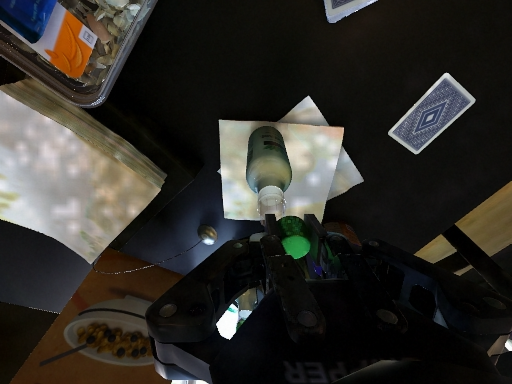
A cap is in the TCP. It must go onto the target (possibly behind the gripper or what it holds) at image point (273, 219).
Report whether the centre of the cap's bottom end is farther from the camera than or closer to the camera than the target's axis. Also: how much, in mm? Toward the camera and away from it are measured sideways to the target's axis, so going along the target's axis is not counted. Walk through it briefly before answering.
Leading end at (288, 228), target at (273, 219)
Gap along the axis ≈ 8.7 mm
Pushed straight on, it lands at (287, 220)
Its miss has a component of 2.6 px farther from the camera
Scale that way ≈ 0.96 px/mm
Offset = 2.6 / 0.96 = 2.7 mm
Answer: 2.7 mm farther
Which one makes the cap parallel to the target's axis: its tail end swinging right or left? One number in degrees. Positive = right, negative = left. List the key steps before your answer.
Leading end at (288, 228)
10 mm back along its center line: (291, 237)
If it were straight, that would be at (290, 238)
The difference has a component of 0.9 px right
At about 1.41 px/mm, that's 0.9 / 1.41 = 0.6 mm
Its tail end leans asin(0.6 / 10) = 3° that way, so its leading end points left
Answer: -3
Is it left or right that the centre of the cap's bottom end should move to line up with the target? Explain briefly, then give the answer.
Leading end at (288, 228), target at (273, 219)
Gap along the axis ≈ 8.7 mm
Pushed straight on, it lands at (287, 220)
Its miss has a component of 14.2 px right
Scale that way ≈ 1.28 px/mm
Offset = 14.2 / 1.28 = 11.1 mm
Answer: left
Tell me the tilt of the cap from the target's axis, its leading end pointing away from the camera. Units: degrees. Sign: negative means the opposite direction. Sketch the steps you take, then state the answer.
Leading end at (288, 228)
10 mm back along its center line: (291, 237)
If it were straight, that would be at (290, 238)
The difference has a component of 0.3 px closer to the camera
At about 0.98 px/mm, that's 0.3 / 0.98 = 0.3 mm
Its tail end leans asin(0.3 / 10) = 2° that way, so its leading end points farther from the camera
Answer: 2
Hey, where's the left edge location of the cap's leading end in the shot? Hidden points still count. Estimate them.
(272, 231)
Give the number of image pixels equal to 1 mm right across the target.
1.3
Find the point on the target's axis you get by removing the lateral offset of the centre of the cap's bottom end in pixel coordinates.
(273, 227)
